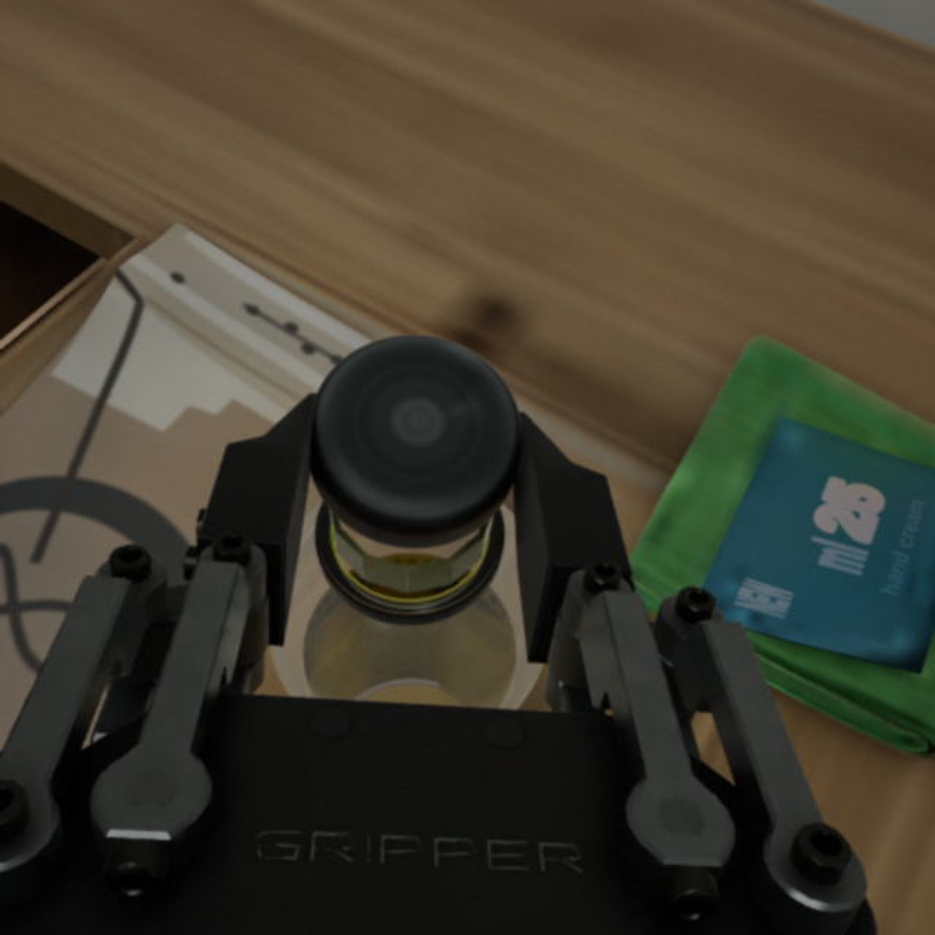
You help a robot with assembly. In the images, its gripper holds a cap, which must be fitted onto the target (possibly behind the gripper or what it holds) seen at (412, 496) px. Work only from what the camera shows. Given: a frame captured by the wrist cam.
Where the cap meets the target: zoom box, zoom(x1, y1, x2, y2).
zoom(210, 290, 540, 620)
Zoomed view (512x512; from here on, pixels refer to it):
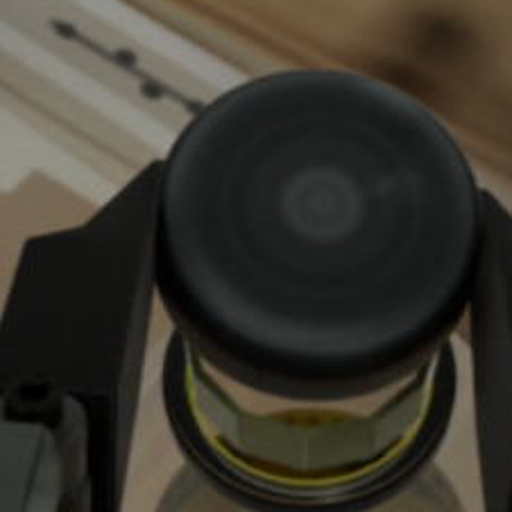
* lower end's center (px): (314, 248)
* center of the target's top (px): (313, 321)
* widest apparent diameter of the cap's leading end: 324 px
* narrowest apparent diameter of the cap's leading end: 296 px
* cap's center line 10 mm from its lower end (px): (320, 215)
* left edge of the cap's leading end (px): (151, 242)
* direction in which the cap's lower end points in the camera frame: [-0.11, 0.38, 0.92]
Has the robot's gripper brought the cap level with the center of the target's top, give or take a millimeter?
no
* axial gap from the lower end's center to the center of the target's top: 17.0 mm
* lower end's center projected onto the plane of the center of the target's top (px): (314, 318)
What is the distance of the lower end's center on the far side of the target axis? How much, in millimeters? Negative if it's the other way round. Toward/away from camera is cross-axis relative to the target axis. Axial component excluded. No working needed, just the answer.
0.4
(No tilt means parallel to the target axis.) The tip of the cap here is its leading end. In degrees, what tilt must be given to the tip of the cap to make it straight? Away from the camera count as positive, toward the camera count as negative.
-10°
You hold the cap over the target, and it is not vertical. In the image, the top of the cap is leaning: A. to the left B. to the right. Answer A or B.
B
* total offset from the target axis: 0.4 mm
